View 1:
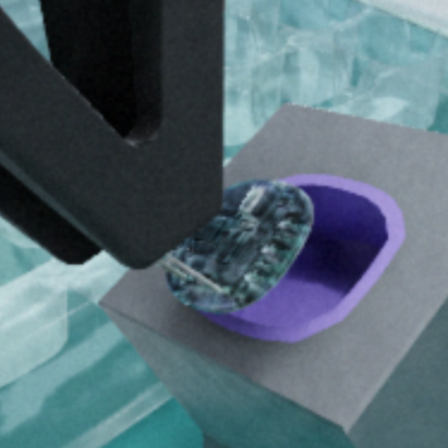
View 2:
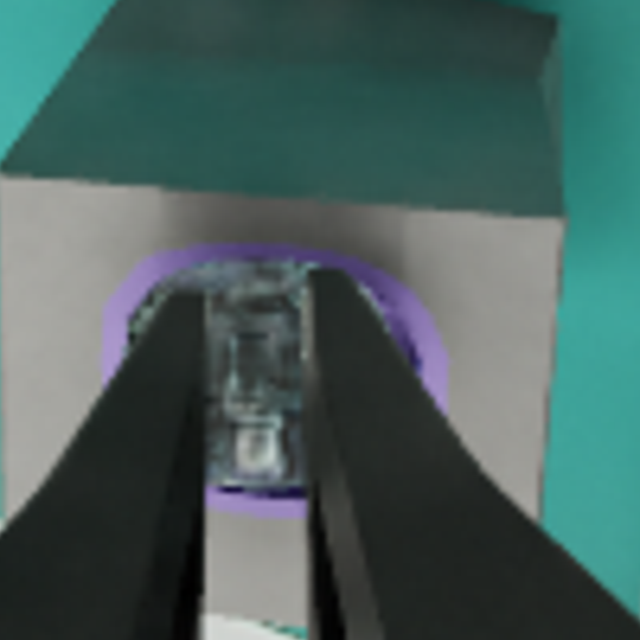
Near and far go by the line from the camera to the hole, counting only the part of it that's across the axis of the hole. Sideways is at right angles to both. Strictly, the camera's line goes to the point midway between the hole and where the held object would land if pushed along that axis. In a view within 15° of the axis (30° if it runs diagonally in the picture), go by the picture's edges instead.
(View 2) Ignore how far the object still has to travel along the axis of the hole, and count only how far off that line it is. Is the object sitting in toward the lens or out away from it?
in
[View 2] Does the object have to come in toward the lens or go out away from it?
out
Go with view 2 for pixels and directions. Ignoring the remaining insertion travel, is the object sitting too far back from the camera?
No.
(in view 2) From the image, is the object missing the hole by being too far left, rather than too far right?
Yes
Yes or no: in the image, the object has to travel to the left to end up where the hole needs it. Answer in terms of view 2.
No
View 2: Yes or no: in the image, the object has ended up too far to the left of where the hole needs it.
Yes
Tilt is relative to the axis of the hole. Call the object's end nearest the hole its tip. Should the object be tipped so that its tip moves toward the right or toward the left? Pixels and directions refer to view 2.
Its tip should move toward the right.
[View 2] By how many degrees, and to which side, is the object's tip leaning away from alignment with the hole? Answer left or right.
5 degrees, left
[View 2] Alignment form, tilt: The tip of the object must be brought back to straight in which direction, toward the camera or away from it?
The tip must be brought back 9° toward the camera.
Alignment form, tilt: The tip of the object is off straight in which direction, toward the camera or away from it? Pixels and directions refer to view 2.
The tip is off straight by 9° away from the camera.
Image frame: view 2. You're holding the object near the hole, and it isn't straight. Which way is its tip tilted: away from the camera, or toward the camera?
away
